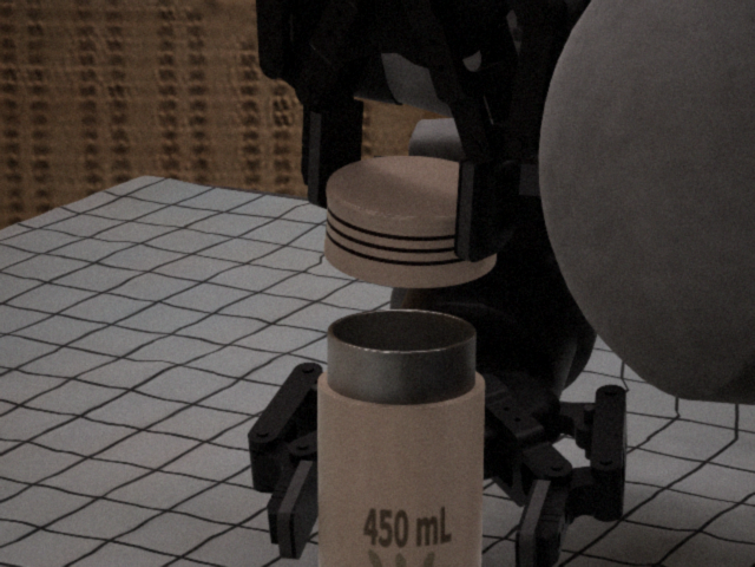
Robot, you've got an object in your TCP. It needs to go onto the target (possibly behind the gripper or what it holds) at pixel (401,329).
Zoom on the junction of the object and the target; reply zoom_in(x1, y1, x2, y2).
zoom_in(310, 160, 570, 420)
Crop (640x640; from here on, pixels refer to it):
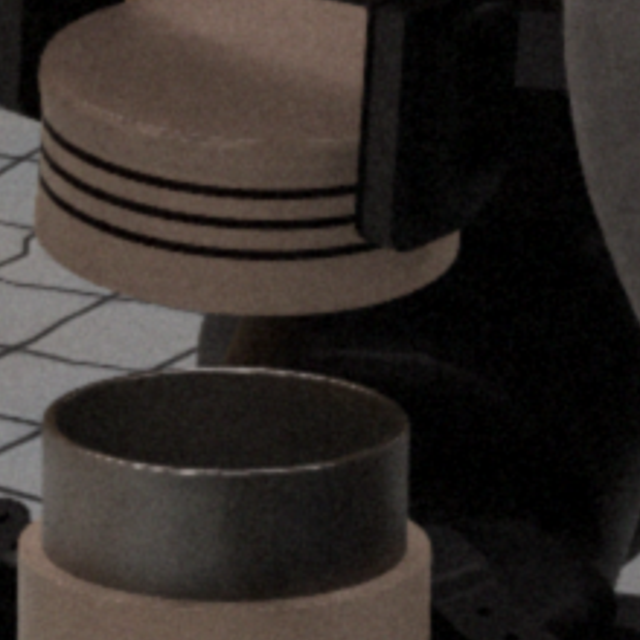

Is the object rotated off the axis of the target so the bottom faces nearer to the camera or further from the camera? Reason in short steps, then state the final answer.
If it were straight, the object would be seen about 74° from end-on
It's seen about 68° from end-on
Its upper end leans 74 - 68 = 6° nearer to the camera, so its bottom points further from the camera
So: further

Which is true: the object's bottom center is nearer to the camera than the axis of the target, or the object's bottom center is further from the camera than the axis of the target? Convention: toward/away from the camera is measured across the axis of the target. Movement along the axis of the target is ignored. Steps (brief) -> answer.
Bottom at [246, 232], target at [225, 417]
Gap along the axis ≈ 30.3 mm
Pushed straight on, it lands at [244, 427]
Its miss has a component of 9.5 px nearer to the camera
Scale that way ≈ 1.95 px/mm
Offset = 9.5 / 1.95 = 4.9 mm
So: nearer

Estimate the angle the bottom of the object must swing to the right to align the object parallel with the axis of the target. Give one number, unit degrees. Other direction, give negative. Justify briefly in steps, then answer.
Bottom at [246, 232]
20 mm back along its center line: [252, 107]
If it were straight, that would be at [247, 102]
The difference has a component of 5.5 px to the right
At about 6.79 px/mm, that's 5.5 / 6.79 = 0.8 mm
Its upper end leans asin(0.8 / 20) = 2° that way, so its bottom points to the left
So: 2

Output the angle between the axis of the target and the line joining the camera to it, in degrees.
73°

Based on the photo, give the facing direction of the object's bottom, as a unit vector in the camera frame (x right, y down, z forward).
[-0.04, 0.92, 0.39]
